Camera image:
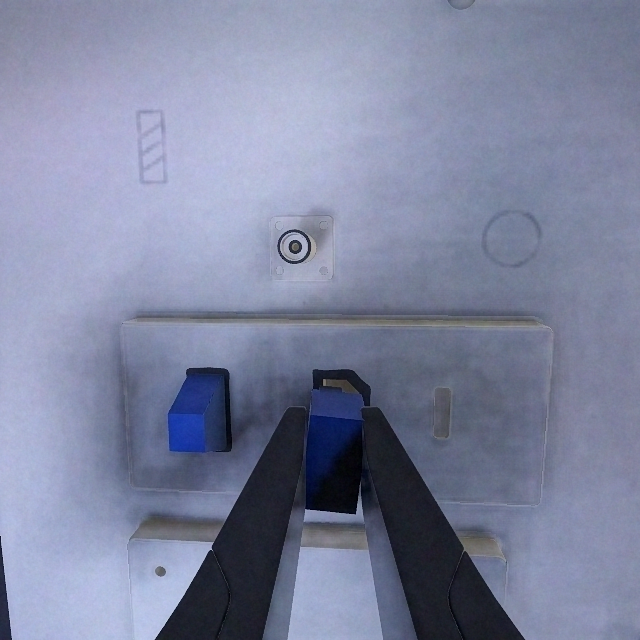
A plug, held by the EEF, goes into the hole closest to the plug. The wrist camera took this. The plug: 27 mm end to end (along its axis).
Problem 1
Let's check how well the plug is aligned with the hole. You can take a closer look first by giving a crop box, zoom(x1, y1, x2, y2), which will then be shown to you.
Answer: zoom(270, 360, 390, 480)
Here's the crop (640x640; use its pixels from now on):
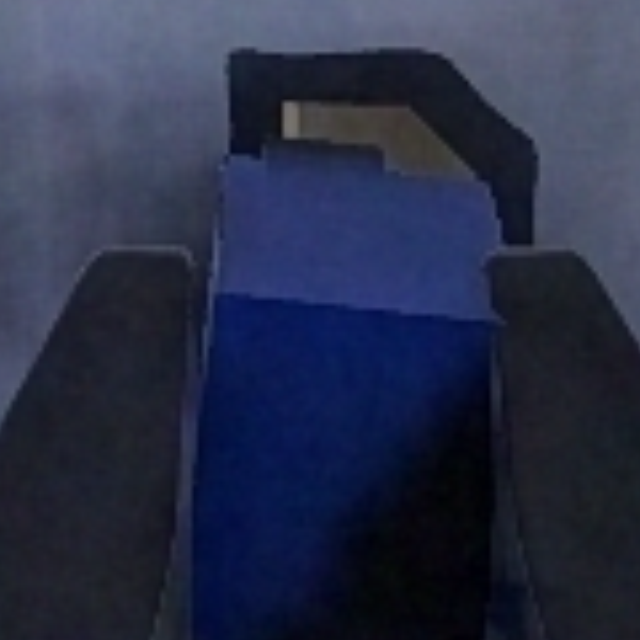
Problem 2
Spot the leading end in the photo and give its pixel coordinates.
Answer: [325, 301]
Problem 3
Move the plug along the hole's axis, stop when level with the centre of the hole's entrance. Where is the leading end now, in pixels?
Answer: [328, 282]
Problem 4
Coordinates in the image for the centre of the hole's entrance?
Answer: [373, 283]
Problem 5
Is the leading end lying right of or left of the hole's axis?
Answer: Left
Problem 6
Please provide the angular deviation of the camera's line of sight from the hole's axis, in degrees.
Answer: 20°
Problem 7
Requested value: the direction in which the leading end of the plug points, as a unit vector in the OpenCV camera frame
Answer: [0.01, -0.16, 0.99]
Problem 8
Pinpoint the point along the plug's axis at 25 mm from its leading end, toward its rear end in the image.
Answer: [337, 541]
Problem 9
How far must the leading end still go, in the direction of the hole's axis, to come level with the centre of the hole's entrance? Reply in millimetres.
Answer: 2.8 mm
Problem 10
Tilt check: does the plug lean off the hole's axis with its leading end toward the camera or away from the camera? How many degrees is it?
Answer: Toward, 1°
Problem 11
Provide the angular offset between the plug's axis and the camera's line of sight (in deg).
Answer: 22°
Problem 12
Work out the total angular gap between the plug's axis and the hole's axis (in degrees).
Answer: 4°
